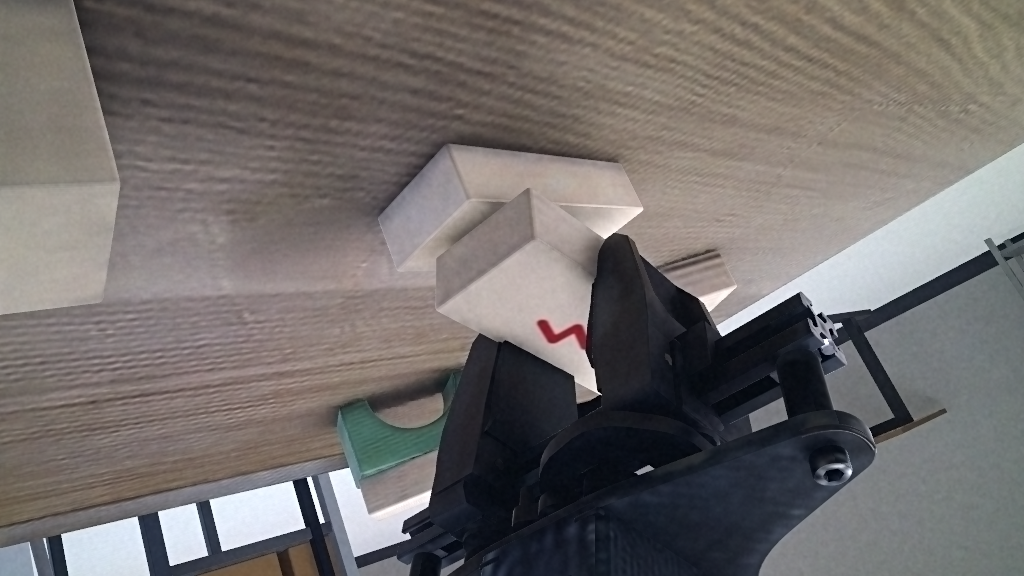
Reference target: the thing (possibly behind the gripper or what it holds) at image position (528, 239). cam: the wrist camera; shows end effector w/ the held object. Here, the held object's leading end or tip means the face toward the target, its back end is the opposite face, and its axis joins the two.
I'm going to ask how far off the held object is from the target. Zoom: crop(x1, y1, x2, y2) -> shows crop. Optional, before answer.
crop(240, 10, 760, 530)
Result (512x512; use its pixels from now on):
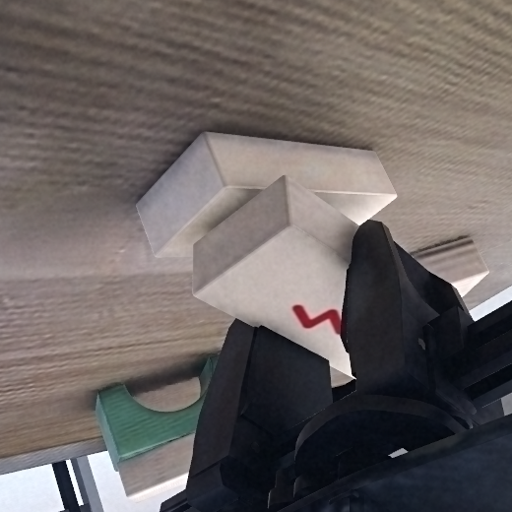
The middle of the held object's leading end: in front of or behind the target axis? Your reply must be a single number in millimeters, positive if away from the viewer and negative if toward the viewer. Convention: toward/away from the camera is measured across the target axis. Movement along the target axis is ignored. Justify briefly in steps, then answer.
Leading end at [328, 268], target at [284, 225]
Gap along the axis ≈ 15.6 mm
Pushed straight on, it lands at [303, 212]
Its miss has a component of 4.2 px toward the viewer
Scale that way ≈ 1.52 px/mm
Offset = 4.2 / 1.52 = 2.8 mm
So: -2.8
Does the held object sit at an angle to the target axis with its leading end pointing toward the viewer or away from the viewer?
away
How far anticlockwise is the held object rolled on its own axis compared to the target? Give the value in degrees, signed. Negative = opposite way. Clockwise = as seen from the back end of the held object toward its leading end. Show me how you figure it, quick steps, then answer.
Across its leading end, its midline runs from [284, 297] to [376, 236]
Matched to the target, that would run from [291, 300] to [370, 232]
So it's rolled about 9° clockwise
So: -9
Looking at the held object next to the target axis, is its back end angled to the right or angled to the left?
left
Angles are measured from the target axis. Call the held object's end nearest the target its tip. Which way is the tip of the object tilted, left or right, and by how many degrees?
Right, 13 degrees
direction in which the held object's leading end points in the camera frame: [-0.06, -0.77, 0.64]
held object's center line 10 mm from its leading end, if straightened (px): [345, 305]
